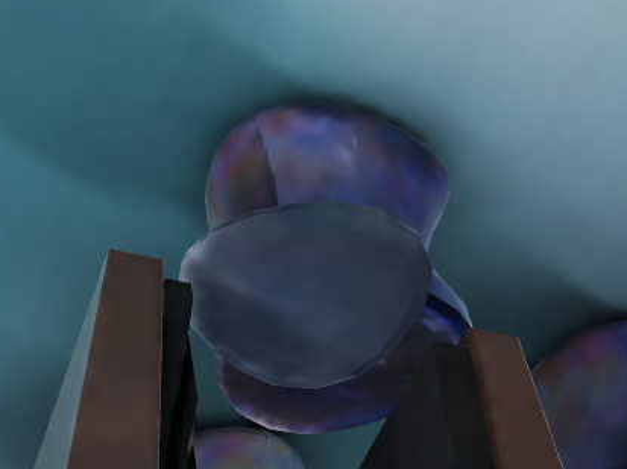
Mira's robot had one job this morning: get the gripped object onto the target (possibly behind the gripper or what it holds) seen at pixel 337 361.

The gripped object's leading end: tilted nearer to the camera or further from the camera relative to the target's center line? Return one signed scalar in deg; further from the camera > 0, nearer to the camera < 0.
+7
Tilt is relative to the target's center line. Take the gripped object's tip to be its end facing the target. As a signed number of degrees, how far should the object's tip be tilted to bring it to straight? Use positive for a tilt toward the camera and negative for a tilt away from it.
+7°
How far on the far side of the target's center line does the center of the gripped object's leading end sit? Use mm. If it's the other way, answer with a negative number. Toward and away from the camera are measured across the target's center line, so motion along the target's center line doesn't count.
-12.7
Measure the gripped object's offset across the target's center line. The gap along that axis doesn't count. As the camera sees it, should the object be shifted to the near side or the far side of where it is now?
the far side
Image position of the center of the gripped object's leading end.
(304, 289)
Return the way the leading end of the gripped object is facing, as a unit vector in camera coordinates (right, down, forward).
[-0.03, -0.63, 0.78]
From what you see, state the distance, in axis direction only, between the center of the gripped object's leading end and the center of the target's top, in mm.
2.0
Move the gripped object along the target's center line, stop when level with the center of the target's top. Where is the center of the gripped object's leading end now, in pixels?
(303, 270)
